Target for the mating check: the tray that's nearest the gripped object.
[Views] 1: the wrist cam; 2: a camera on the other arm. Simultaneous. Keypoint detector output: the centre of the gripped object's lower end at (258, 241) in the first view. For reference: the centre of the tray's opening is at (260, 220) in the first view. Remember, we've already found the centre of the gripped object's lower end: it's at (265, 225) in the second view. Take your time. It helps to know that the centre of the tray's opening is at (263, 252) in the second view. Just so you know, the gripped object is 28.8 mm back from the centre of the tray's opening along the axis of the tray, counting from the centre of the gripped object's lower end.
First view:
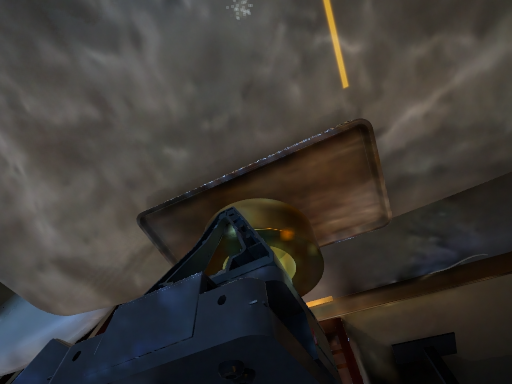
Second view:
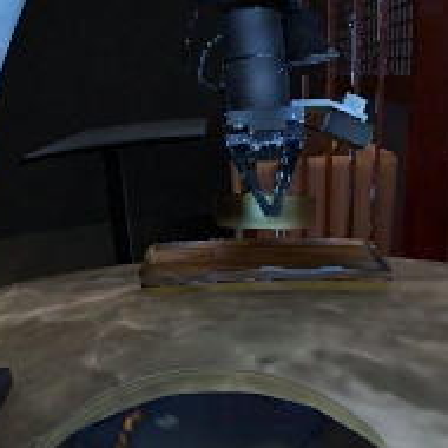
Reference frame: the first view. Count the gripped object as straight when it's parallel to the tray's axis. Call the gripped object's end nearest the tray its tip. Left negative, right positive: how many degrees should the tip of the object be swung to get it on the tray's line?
3°
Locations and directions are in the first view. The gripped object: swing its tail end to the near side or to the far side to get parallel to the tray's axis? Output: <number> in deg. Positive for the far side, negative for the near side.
-10
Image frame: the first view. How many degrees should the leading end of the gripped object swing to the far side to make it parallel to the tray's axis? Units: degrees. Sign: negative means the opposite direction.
+10
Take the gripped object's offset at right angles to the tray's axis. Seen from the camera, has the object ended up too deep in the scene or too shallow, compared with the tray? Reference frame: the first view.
Too deep
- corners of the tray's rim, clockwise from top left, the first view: (136, 219), (366, 120), (389, 222), (190, 286)
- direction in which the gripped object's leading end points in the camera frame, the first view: [-0.01, -0.55, 0.83]
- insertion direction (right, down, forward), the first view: [0.04, -0.41, 0.91]
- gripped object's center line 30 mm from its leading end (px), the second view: (265, 197)
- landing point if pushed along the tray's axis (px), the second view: (265, 251)
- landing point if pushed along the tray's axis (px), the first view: (259, 224)
